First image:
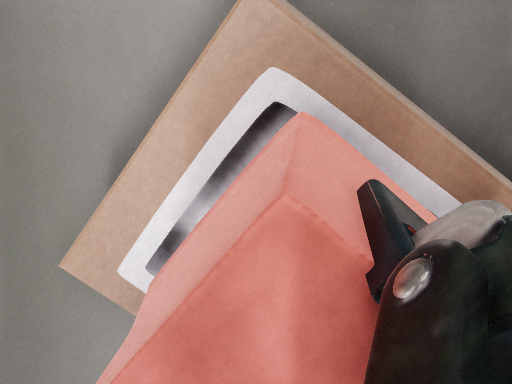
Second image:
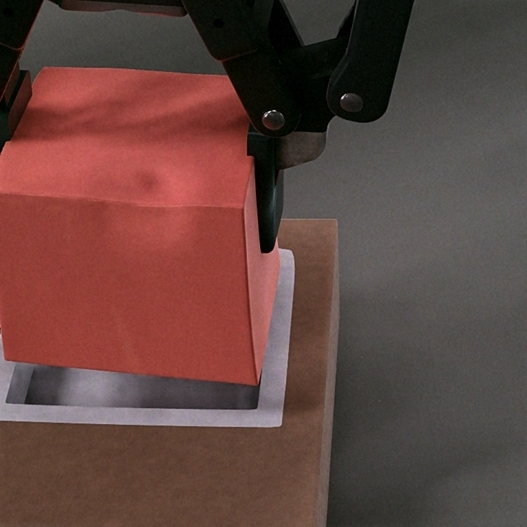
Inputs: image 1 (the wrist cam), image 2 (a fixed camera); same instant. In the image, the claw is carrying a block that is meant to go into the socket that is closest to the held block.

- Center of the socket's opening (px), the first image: (291, 251)
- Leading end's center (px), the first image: (307, 272)
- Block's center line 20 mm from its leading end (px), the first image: (306, 312)
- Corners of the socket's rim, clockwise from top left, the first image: (274, 91), (457, 232), (303, 378), (139, 268)
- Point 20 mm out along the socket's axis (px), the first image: (288, 290)
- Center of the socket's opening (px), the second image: (145, 329)
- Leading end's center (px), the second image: (151, 305)
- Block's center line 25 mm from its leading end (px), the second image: (148, 227)
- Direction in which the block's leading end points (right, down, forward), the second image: [-0.01, 0.81, 0.58]
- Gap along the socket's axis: 11.7 mm
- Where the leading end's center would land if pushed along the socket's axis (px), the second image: (154, 338)
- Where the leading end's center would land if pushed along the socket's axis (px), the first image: (308, 251)
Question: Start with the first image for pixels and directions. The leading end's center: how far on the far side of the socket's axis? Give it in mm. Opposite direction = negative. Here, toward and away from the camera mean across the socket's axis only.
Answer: -0.3
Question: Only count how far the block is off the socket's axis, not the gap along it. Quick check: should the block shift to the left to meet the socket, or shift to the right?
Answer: It should shift to the left.
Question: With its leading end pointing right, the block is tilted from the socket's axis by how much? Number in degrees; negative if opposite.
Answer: 1
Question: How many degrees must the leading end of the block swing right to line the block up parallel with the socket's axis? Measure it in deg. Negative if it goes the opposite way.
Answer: -1
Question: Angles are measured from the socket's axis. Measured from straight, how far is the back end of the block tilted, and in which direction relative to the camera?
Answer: 5°, toward the camera
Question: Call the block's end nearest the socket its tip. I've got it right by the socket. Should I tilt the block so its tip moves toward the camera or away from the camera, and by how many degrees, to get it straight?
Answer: Tip toward the camera, 5°
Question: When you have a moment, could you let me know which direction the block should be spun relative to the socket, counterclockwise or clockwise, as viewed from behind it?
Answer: Counterclockwise
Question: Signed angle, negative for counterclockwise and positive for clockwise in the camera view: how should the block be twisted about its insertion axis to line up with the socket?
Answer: -3°
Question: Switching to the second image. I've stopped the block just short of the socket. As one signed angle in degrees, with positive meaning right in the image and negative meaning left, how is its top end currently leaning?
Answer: 4°
